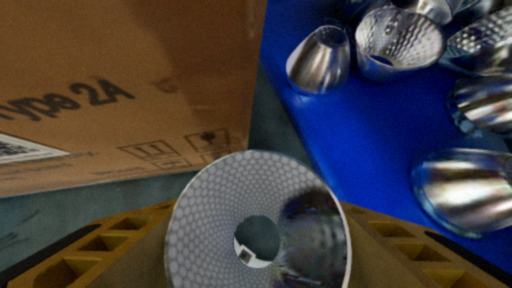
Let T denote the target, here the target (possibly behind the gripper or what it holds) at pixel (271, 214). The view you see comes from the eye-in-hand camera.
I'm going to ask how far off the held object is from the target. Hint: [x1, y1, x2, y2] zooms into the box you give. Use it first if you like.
[120, 38, 370, 288]
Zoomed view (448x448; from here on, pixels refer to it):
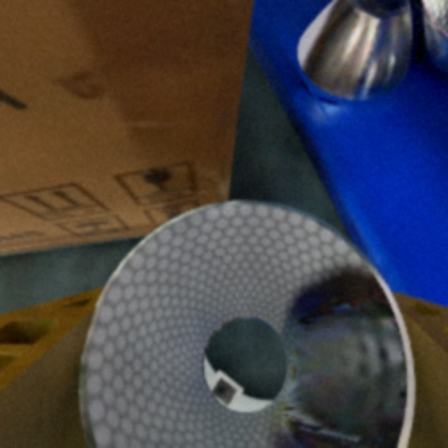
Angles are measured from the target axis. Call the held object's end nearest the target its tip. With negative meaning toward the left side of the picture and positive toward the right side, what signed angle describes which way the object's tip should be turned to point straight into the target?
-3°
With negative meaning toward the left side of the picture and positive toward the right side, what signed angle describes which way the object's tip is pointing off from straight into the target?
+3°
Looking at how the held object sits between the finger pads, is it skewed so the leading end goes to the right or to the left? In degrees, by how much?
1° left
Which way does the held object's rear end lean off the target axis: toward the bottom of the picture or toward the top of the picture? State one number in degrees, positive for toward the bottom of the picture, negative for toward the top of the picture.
-13
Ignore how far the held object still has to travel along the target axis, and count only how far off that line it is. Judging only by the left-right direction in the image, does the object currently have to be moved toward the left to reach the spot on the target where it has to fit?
No
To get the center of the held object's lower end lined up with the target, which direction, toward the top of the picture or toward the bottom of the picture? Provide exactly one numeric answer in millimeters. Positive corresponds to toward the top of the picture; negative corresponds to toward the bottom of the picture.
15.2
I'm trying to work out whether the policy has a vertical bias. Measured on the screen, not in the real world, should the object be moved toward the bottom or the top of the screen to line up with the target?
Top
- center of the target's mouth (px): (270, 316)
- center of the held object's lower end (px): (245, 361)
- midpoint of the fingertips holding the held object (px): (247, 302)
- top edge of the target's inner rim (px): (268, 241)
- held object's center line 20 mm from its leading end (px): (246, 352)
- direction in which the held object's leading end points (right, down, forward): [0.00, 0.58, 0.82]
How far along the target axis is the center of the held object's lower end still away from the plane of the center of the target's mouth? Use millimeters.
Unclear from nearly end-on: probably 32 to 50 mm. A side view would settle it.
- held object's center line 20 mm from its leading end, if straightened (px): (249, 370)
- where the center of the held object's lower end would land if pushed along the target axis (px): (240, 351)
